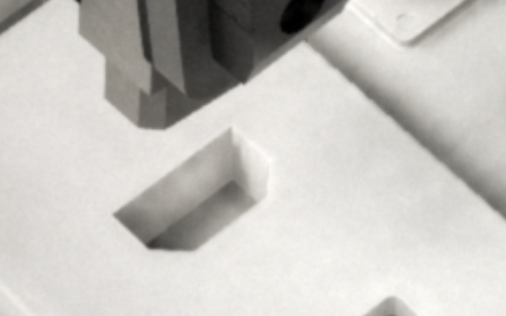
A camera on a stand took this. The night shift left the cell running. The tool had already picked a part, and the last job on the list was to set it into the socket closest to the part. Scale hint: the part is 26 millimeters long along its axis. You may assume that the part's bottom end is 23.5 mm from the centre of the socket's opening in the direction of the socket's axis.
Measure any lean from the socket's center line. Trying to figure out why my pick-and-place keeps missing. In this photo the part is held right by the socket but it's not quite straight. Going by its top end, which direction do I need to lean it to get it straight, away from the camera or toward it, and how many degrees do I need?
Toward the camera, 7°
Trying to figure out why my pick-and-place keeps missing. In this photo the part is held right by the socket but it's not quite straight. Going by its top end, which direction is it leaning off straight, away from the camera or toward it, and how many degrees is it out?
Away from the camera, 7°
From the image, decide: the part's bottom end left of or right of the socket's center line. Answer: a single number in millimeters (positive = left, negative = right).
+1.6
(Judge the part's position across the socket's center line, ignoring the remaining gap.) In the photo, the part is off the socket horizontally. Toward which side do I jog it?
The right side
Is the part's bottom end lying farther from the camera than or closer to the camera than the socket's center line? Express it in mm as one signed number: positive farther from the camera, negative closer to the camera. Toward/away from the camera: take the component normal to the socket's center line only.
-0.8
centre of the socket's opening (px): (201, 195)
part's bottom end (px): (183, 83)
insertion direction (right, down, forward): [-0.04, 0.55, 0.84]
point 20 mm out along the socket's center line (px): (198, 95)
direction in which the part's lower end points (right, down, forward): [-0.09, 0.65, 0.76]
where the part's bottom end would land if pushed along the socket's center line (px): (187, 201)
